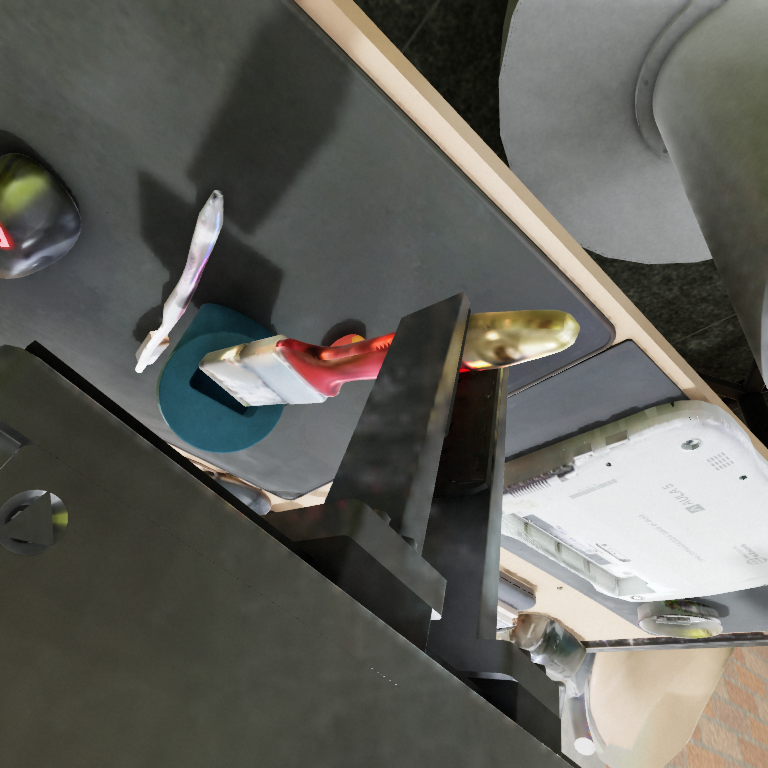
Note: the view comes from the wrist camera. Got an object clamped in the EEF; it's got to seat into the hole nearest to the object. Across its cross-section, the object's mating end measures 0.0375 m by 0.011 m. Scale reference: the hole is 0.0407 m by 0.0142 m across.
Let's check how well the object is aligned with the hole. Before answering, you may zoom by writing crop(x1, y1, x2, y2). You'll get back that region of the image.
crop(110, 240, 420, 550)
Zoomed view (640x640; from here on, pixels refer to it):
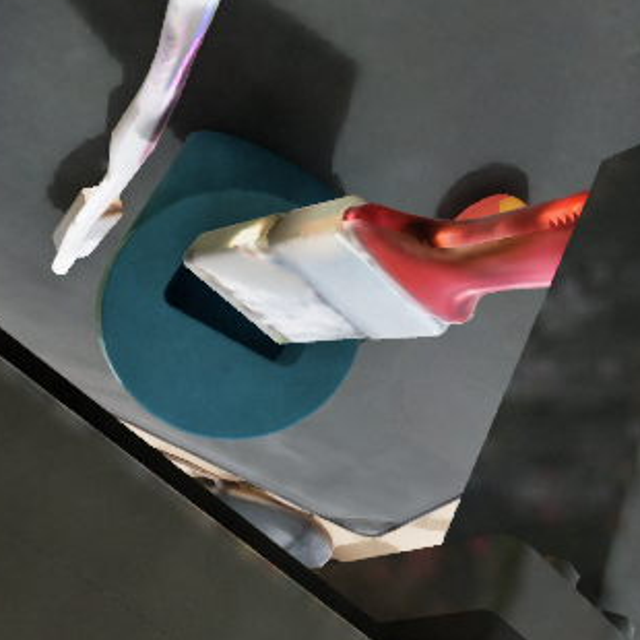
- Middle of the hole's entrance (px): (240, 314)
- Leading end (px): (239, 290)
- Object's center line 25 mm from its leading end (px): (286, 282)
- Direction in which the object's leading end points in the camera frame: [-0.71, 0.07, 0.70]
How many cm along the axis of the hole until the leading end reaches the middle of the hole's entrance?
Can't tell exactly when looking along the axis: about 0 to 2.5 cm. A side view would help.
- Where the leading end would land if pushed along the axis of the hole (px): (234, 290)
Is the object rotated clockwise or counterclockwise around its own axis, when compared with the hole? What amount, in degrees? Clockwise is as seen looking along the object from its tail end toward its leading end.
8 degrees clockwise
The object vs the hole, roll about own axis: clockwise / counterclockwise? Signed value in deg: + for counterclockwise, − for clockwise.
-8
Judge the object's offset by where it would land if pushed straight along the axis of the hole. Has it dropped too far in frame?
No
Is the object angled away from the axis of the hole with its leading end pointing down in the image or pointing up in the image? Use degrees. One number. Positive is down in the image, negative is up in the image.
4
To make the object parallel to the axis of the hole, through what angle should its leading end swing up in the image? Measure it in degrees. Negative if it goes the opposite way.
4
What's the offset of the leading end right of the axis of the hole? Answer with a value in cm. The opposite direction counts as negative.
-0.1
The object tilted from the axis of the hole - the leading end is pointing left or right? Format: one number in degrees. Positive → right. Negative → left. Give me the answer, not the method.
-18
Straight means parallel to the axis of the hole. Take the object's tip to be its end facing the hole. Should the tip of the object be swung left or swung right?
It should be swung right.
